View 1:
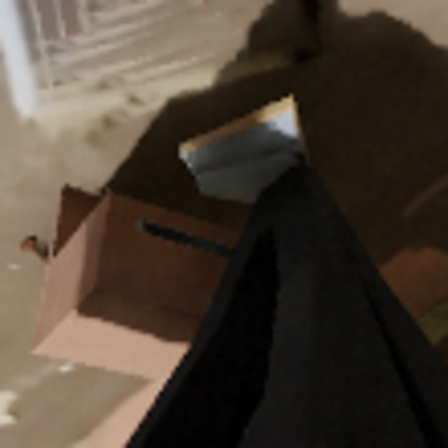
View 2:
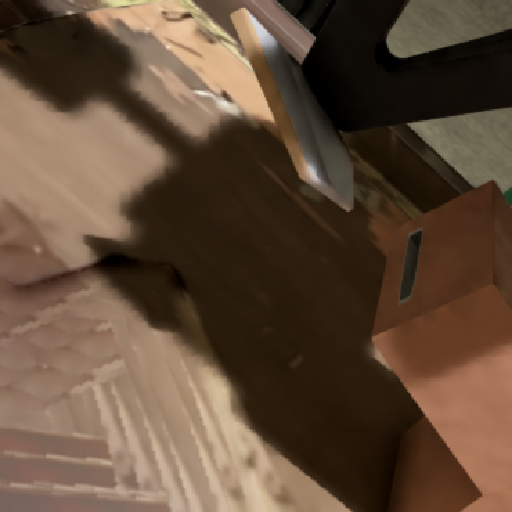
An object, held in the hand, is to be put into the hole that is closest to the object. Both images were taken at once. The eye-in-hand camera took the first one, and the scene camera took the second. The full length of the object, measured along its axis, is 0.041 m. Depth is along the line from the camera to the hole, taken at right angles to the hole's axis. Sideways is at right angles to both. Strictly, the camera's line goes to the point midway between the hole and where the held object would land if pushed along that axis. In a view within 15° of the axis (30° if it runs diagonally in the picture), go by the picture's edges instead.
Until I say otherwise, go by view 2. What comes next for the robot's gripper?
Swing the object's rear end 2° left and 11° to the far side, pivoting on its leading end. Shift the object 2 mm right and 3 mm to the far side. Then slide it straight in.
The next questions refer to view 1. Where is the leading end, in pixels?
(217, 196)
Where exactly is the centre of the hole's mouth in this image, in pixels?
(193, 241)
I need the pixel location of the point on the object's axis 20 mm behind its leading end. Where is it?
(247, 155)
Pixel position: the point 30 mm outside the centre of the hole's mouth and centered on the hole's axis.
(258, 181)
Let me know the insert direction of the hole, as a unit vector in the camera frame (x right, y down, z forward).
[-0.51, 0.53, 0.67]
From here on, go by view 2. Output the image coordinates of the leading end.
(352, 200)
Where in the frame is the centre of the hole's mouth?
(411, 263)
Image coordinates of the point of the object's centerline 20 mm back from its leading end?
(300, 115)
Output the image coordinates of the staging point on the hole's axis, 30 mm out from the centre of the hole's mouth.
(327, 140)
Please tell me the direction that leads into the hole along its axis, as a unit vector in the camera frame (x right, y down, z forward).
[0.57, 0.76, 0.31]
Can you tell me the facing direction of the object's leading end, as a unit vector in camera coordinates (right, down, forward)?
[0.51, 0.70, 0.50]
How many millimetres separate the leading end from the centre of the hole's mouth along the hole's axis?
19 mm
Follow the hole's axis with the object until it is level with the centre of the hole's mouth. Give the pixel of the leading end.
(404, 275)
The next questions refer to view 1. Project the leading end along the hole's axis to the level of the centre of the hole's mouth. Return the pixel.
(179, 232)
